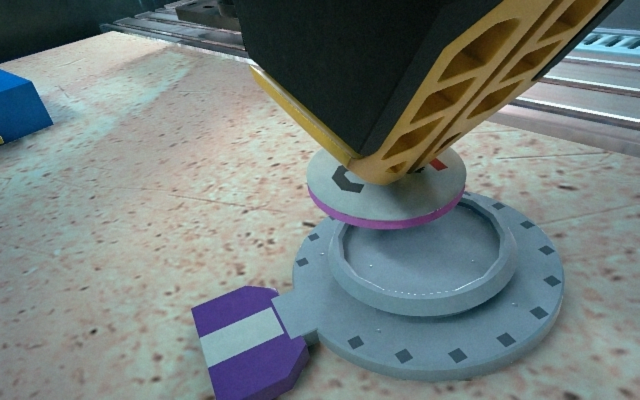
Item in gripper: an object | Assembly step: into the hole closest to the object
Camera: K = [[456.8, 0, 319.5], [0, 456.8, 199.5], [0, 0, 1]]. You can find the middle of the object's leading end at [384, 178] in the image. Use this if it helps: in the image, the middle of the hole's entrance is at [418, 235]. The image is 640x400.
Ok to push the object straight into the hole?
Not yet. Swing the object's tail end 5 deg to the left and 4 deg further from the camera, pivoting on its bottom. Shift the object 7.8 mm to the right and 3.7 mm nearer to the camera. Then guide it straight in.
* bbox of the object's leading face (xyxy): [308, 139, 464, 230]
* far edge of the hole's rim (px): [413, 191]
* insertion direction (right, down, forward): [0.15, 0.82, 0.55]
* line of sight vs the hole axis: 51 deg
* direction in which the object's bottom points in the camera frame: [0.08, 0.79, 0.61]
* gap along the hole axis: 16.3 mm
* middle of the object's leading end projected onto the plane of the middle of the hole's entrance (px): [389, 228]
